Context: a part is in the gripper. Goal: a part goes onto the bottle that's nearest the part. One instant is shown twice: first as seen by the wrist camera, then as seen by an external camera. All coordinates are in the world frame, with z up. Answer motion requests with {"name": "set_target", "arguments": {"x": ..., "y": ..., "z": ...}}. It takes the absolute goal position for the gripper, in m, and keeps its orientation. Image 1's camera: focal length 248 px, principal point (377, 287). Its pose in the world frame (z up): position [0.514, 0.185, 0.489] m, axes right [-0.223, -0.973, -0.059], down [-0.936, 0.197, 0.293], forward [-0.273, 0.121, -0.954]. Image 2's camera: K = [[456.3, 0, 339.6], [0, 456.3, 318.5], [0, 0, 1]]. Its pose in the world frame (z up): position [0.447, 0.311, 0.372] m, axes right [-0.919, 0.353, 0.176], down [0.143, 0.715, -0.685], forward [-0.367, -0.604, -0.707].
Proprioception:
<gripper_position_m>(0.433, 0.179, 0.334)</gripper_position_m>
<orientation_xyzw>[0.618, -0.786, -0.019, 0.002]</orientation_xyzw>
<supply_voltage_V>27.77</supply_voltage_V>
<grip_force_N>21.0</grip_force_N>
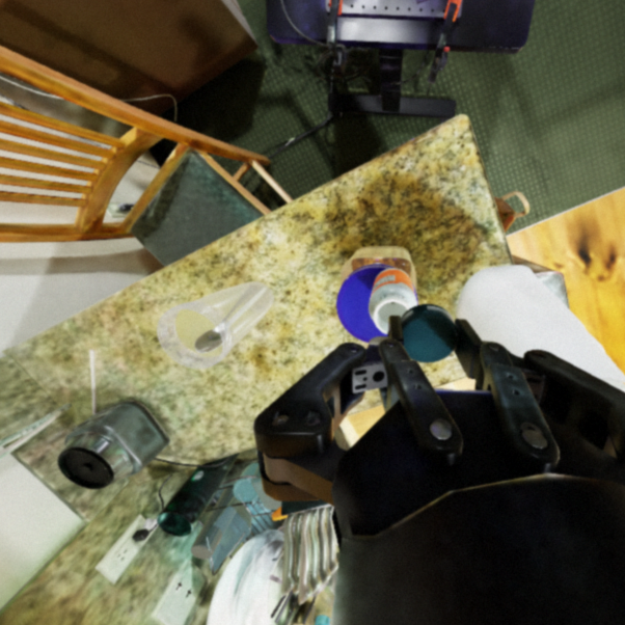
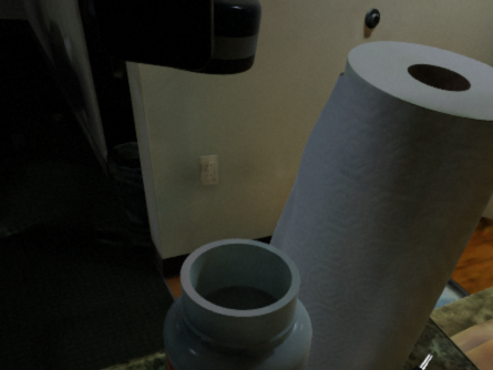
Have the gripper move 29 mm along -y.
{"name": "set_target", "arguments": {"x": 0.433, "y": 0.150, "z": 0.334}}
